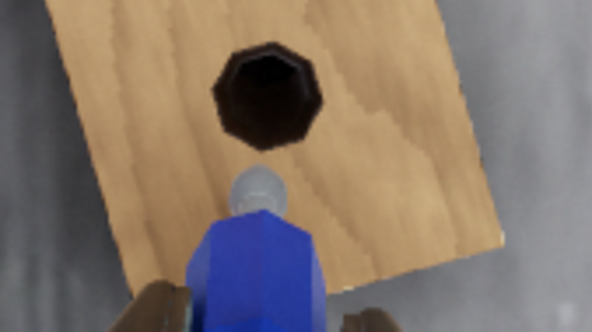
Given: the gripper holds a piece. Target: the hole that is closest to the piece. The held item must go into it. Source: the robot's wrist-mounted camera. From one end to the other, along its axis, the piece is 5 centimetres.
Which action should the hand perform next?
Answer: Swing the piece's tail end 8° toward the top of the picture, pivoting on its leading end. Move the piece 0.1 cm to the right and 0.2 cm toward the top of the picture. Then slide it straight in.
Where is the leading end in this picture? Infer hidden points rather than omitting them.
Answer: (259, 172)
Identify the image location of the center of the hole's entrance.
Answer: (267, 97)
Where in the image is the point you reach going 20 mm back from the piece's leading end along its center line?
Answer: (255, 291)
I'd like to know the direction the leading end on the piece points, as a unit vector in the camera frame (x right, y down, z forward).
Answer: [0.03, -0.20, 0.98]
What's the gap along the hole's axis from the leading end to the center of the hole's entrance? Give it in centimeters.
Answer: Hard to tell from nearly end-on: about 0.3 to 2.3 cm. A side view would settle it.
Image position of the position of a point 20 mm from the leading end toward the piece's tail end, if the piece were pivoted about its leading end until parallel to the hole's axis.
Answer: (259, 251)
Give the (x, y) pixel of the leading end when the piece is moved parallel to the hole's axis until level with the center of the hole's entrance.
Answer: (259, 120)
